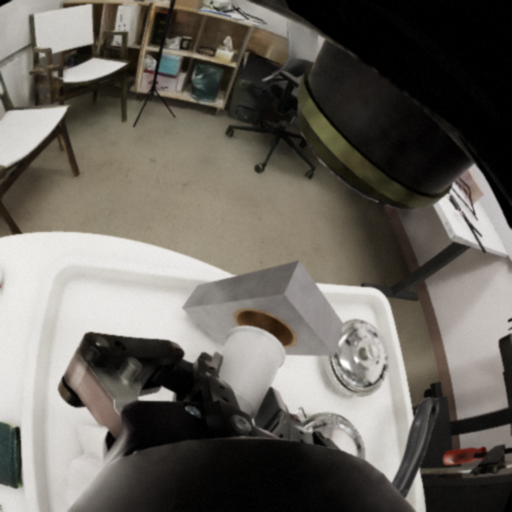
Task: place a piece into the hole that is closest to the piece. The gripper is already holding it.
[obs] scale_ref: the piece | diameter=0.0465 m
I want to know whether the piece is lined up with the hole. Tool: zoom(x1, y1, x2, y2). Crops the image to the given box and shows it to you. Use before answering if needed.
zoom(190, 300, 320, 430)
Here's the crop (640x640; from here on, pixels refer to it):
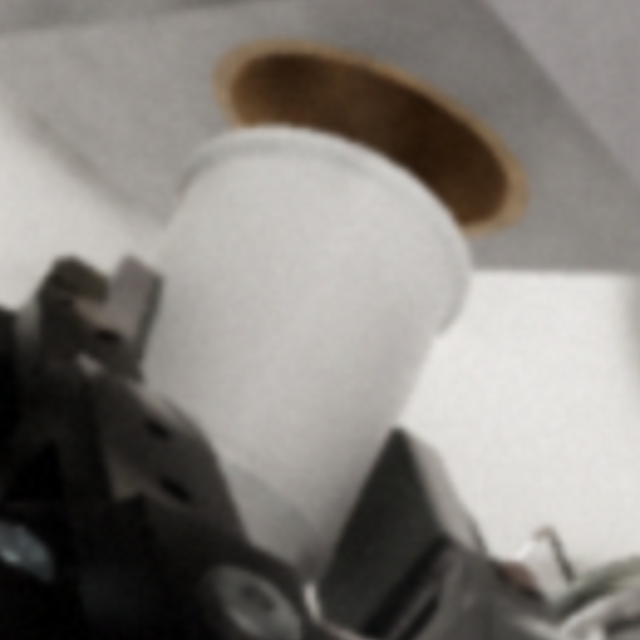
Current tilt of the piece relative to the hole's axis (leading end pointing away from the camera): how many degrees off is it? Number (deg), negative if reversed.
17
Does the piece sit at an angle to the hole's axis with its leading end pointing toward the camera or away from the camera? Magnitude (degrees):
away, 17 degrees
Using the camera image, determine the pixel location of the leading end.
(322,241)
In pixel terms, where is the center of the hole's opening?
(366,146)
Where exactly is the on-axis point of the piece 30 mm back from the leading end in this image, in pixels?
(245,392)
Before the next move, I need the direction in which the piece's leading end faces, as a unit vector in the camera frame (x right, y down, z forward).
[0.34, -0.44, 0.83]
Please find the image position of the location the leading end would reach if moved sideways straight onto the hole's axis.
(317,246)
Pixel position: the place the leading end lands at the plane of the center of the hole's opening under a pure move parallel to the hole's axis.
(371,140)
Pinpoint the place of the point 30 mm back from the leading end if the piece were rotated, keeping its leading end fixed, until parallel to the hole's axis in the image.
(235,414)
